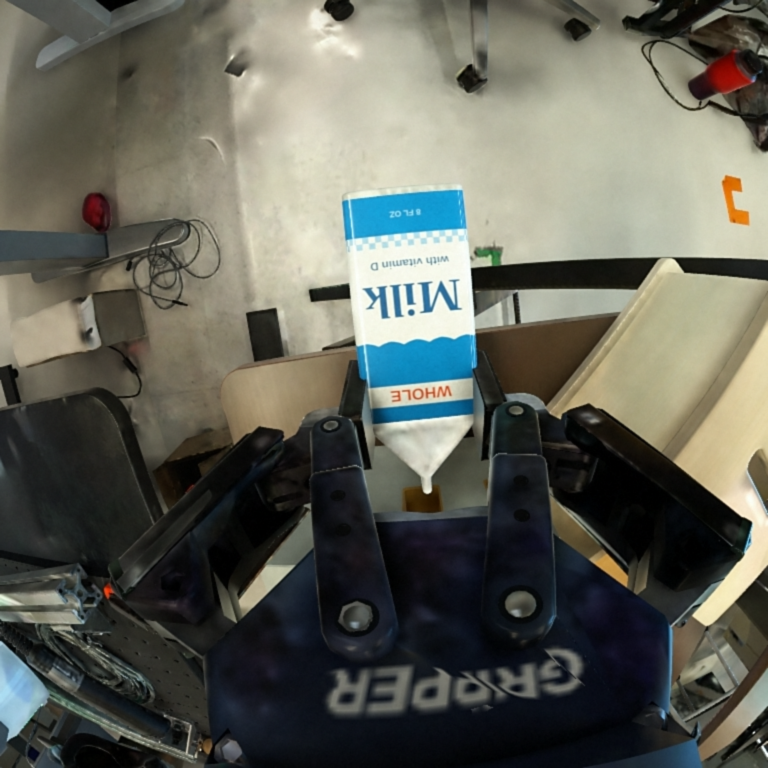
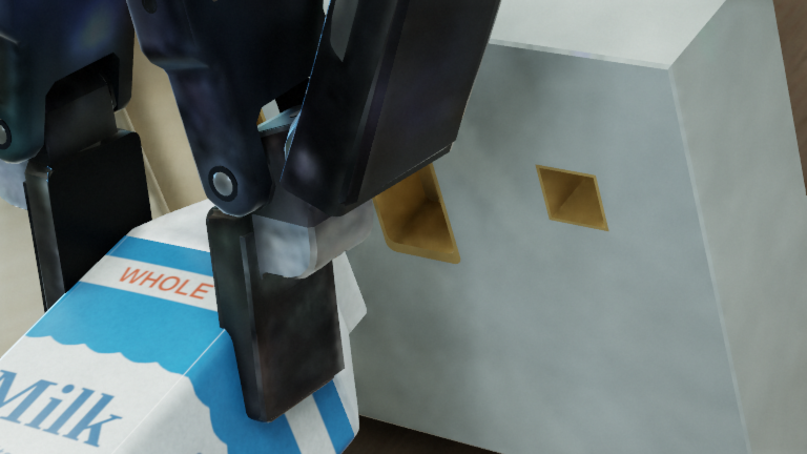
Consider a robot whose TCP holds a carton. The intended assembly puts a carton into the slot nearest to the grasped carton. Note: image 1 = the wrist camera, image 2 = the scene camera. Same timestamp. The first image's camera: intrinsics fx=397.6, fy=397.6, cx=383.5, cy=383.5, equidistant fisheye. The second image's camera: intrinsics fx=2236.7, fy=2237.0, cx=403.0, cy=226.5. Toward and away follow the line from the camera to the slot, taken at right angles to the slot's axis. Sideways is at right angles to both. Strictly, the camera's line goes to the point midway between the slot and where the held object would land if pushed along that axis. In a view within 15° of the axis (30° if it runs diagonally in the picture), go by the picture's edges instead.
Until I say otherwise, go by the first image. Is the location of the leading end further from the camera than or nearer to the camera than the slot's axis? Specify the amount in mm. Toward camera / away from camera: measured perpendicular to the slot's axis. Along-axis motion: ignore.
2.0 mm further
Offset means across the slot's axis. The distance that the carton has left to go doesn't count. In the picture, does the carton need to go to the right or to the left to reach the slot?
It needs to go to the left.
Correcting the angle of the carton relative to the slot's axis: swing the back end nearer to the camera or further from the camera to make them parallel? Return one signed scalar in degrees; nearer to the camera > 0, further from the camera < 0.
1.0
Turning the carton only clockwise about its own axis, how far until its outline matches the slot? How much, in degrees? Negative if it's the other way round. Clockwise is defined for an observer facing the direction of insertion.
1.9
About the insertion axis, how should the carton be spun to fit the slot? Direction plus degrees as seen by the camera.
CW 1.9°
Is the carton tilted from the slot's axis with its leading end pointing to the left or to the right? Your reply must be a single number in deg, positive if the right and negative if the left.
-0.6
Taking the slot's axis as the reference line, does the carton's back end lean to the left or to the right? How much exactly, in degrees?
0.6° right
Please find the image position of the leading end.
[423, 471]
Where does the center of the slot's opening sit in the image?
[422, 512]
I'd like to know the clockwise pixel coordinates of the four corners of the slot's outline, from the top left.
[404, 489], [437, 487], [445, 539], [404, 543]
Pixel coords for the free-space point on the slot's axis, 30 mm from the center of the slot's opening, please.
[417, 449]
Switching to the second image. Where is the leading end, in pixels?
[334, 232]
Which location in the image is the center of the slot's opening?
[396, 164]
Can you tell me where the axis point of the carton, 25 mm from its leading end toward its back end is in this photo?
[254, 320]
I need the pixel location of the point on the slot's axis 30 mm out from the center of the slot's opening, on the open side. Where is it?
[304, 263]
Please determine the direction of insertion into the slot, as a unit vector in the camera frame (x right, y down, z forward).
[0.54, -0.60, 0.59]
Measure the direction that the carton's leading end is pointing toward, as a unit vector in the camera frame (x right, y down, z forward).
[0.54, -0.61, 0.57]
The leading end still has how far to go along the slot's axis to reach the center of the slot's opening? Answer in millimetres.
18.8 mm
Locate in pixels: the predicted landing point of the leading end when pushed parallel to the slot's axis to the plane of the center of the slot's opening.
[391, 171]
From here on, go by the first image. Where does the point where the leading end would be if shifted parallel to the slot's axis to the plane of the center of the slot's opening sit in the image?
[427, 509]
